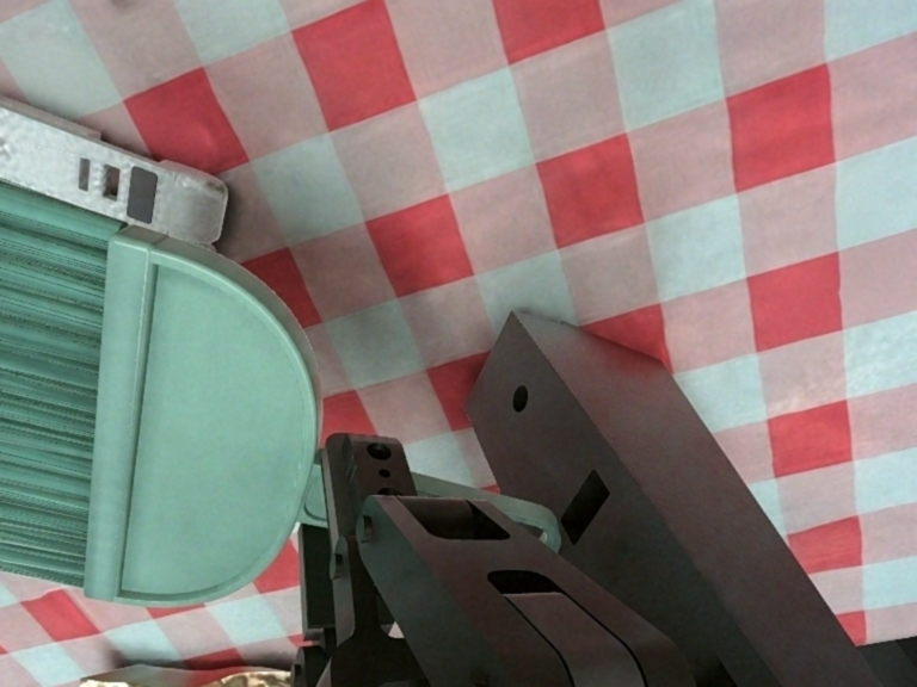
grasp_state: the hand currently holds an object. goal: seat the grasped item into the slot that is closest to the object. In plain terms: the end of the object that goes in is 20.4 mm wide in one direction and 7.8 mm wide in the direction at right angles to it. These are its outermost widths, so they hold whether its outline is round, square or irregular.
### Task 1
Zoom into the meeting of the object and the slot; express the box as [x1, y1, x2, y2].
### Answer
[460, 400, 690, 630]
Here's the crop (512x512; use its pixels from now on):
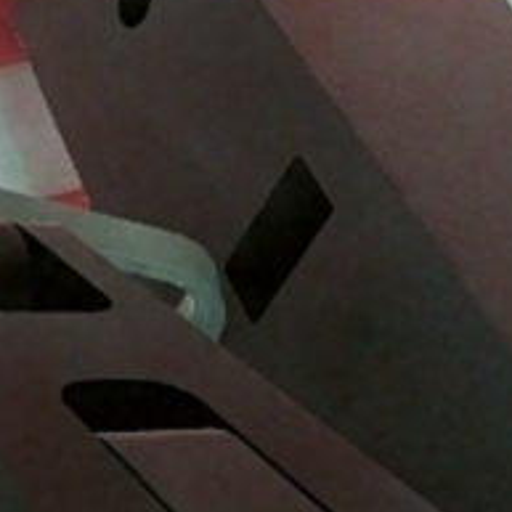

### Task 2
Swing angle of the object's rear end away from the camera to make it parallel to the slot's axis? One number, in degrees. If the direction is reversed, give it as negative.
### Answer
-11.8

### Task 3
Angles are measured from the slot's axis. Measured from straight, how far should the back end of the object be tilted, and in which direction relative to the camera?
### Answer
11.8°, toward the camera

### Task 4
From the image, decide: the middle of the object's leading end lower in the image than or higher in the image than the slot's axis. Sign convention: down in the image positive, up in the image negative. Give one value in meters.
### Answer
0.011

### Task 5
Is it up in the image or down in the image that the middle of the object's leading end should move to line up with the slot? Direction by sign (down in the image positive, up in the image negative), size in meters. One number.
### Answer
-0.011

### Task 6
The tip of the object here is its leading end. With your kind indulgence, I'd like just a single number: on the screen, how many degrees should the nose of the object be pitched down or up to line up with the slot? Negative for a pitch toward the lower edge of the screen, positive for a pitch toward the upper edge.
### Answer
+6.9°

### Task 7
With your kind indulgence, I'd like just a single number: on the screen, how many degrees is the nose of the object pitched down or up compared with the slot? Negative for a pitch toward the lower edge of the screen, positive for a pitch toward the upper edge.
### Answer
-6.9°

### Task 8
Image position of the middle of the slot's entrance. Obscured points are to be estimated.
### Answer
(275, 239)

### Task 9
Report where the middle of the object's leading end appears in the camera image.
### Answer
(214, 317)

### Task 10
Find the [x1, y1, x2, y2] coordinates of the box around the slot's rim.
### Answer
[222, 151, 335, 327]

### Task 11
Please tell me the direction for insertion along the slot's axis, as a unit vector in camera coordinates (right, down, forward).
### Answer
[0.89, 0.22, 0.41]

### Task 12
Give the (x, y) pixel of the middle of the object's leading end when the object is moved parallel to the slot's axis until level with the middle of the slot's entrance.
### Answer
(273, 322)

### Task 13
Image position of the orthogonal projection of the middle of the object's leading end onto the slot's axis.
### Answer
(217, 232)
